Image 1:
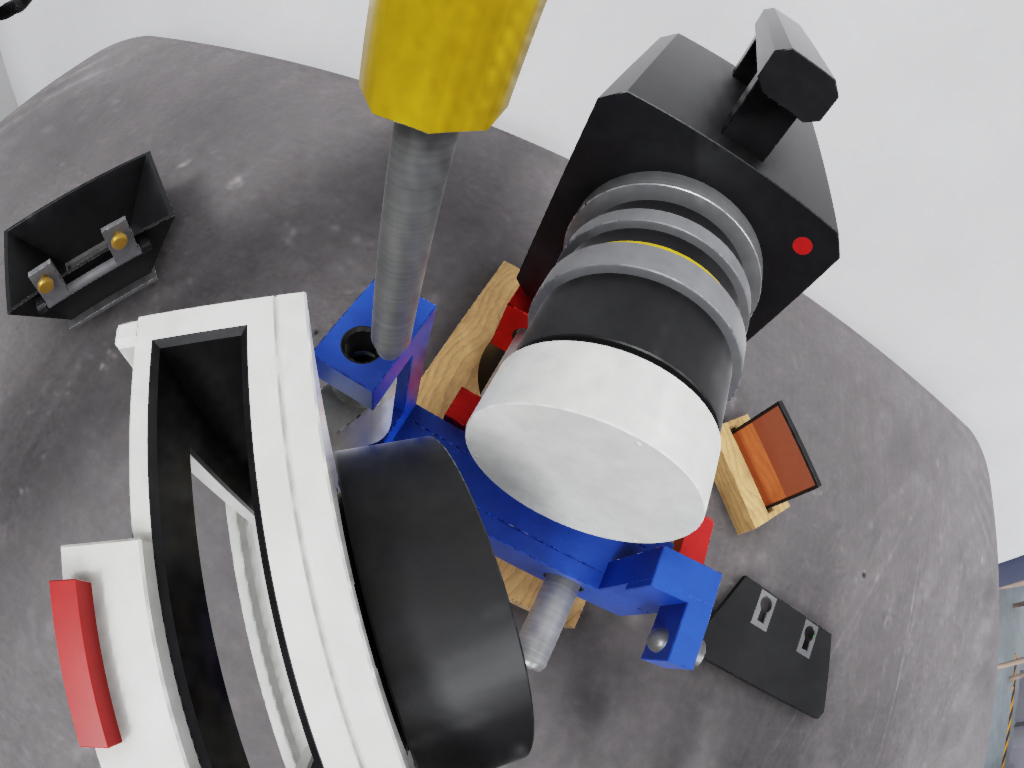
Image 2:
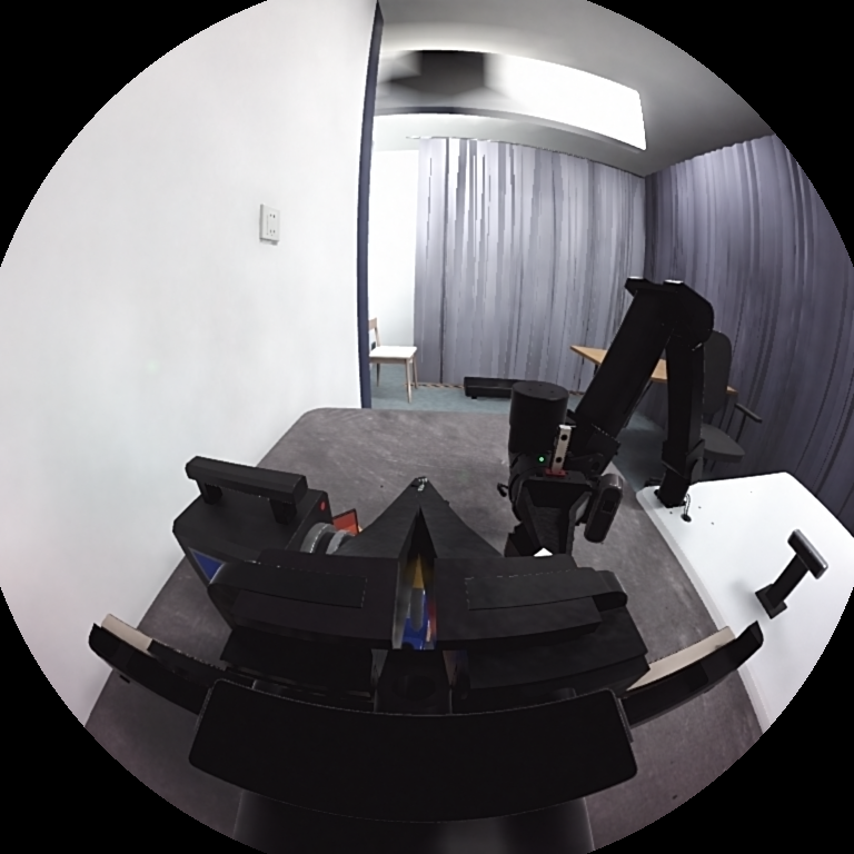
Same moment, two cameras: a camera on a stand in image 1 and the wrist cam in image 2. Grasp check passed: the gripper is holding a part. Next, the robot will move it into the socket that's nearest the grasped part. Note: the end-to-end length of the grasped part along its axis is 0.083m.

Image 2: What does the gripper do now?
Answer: Shift the part 6.0 mm left and 7.9 mm toward the camera. Then guide it straight in.
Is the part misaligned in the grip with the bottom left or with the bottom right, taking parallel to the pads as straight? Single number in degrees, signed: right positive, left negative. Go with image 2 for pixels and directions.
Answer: 0
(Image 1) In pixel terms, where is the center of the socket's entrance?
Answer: [362, 344]
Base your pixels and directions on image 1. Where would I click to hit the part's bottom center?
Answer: [389, 351]
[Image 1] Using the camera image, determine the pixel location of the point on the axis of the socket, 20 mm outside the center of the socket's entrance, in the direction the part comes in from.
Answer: [363, 284]
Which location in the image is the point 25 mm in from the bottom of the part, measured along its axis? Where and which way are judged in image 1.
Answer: [401, 260]
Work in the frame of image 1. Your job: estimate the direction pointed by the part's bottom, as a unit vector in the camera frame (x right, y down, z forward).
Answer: [-0.28, 0.44, 0.85]
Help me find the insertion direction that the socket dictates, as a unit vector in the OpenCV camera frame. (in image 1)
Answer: [-0.27, 0.46, 0.85]
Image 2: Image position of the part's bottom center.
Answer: [416, 628]
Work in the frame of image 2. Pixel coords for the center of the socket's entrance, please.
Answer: [406, 648]
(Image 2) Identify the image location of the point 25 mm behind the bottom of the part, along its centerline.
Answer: [416, 606]
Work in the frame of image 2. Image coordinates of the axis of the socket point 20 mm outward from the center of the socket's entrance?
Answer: [405, 634]
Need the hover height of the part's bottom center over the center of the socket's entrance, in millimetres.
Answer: 11.6 mm
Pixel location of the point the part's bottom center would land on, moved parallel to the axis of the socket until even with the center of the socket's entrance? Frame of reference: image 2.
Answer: [416, 637]
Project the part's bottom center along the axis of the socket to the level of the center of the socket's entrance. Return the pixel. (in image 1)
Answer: [386, 381]
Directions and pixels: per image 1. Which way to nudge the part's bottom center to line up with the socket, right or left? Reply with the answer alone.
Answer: Left
